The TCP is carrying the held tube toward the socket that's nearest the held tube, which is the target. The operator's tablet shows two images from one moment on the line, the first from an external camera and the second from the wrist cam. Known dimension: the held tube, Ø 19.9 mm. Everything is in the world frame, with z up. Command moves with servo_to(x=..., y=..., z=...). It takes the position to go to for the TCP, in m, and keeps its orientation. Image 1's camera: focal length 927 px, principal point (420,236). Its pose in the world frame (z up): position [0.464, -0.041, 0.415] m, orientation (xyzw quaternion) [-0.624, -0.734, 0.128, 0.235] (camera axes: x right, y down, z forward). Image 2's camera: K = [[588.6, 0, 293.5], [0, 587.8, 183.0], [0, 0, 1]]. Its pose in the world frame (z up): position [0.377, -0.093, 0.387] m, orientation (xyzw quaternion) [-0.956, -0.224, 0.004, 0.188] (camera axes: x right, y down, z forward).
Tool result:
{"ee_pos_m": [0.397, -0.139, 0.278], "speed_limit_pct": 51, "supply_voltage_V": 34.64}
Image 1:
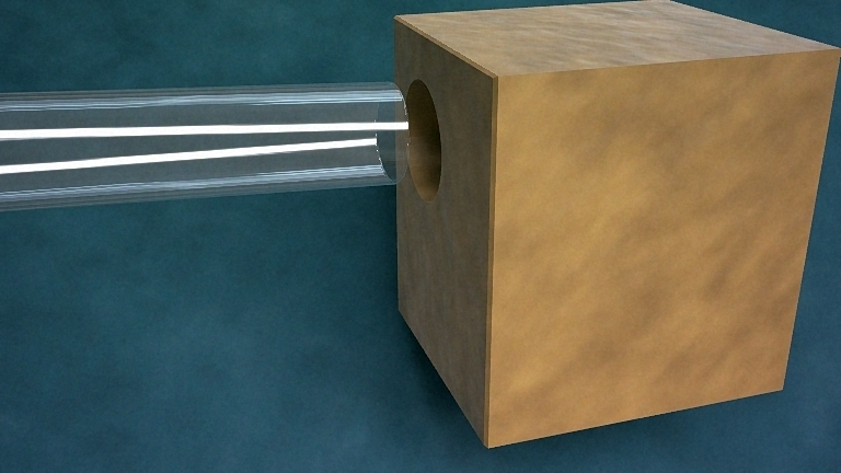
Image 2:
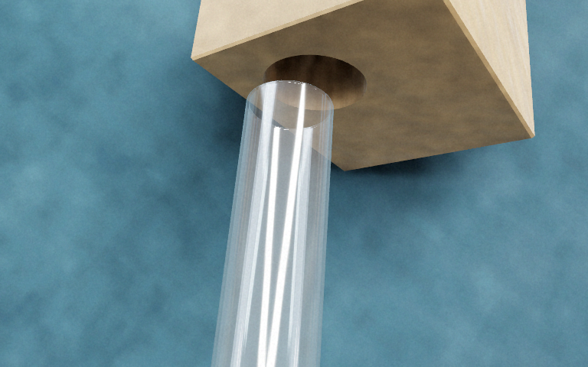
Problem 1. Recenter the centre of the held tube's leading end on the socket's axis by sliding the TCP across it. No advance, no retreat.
servo_to(x=0.402, y=-0.137, z=0.282)
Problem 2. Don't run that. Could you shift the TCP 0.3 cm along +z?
servo_to(x=0.397, y=-0.139, z=0.281)
